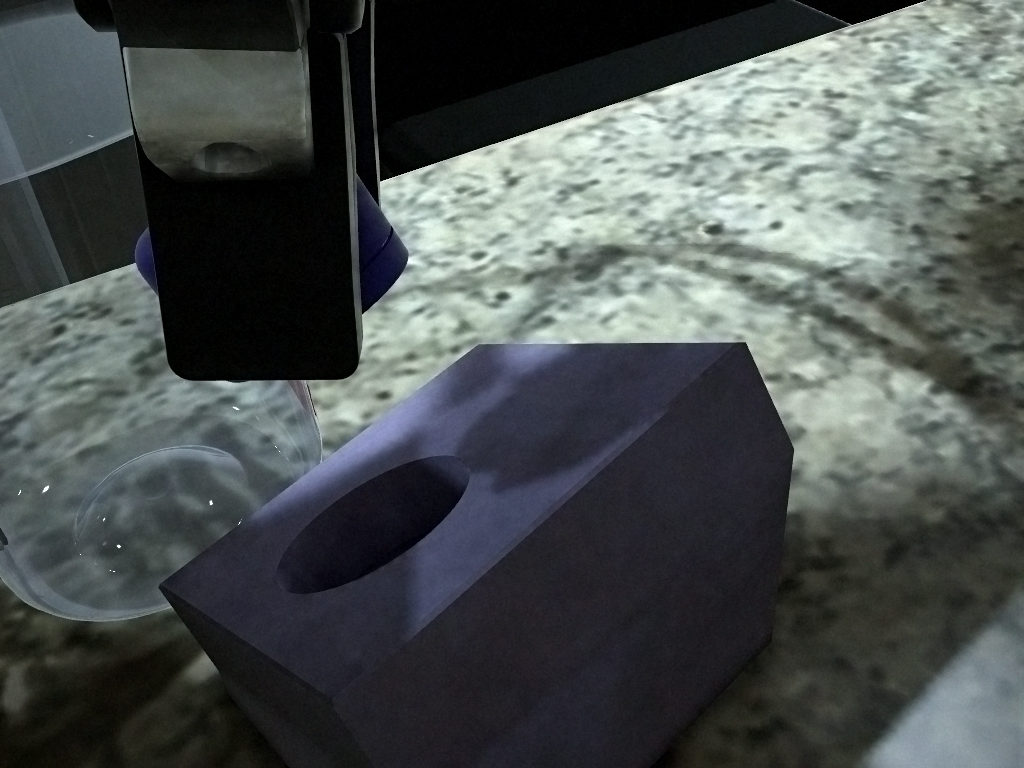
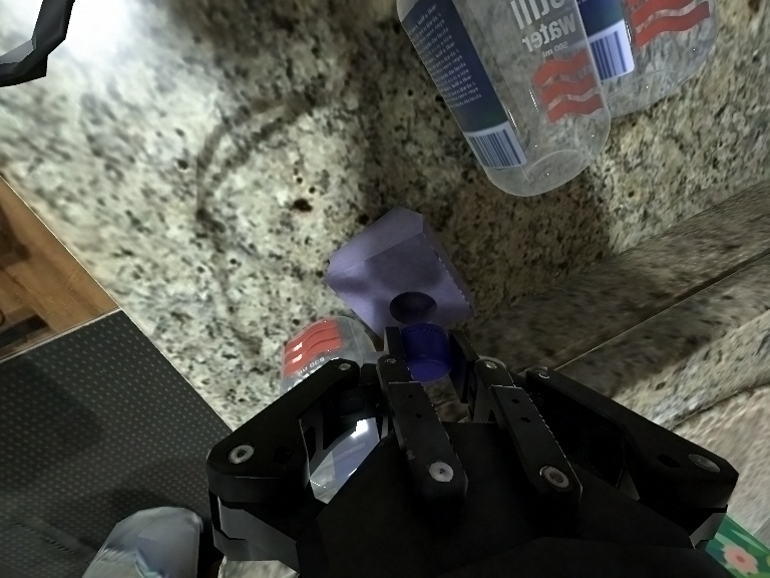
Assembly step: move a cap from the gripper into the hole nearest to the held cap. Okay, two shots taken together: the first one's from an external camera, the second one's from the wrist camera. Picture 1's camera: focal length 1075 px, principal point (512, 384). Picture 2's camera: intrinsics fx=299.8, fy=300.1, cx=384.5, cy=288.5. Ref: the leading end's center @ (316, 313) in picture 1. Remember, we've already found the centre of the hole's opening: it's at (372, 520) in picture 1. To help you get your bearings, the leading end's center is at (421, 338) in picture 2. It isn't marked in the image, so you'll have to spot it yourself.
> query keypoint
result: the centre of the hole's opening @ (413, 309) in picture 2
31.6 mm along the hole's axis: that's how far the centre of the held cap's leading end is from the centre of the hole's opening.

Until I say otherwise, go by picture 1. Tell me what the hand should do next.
Swing the cap's rear end 5.0 degrees right and 3.0 degrees farther from the camera, pivoting on its leading end. Move the cap 8.2 mm left and 6.9 mm farther from the camera. Then push it straight in.
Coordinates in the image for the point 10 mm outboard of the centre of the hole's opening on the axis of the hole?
(338, 465)
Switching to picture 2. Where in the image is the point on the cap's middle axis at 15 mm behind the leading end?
(424, 362)
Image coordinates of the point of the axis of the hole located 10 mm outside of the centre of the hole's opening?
(413, 320)
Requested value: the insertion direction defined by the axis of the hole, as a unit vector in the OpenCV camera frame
[0.08, -0.67, 0.74]
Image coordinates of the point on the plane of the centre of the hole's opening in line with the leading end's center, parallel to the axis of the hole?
(421, 299)
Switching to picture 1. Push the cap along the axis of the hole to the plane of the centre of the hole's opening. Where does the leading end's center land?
(431, 504)
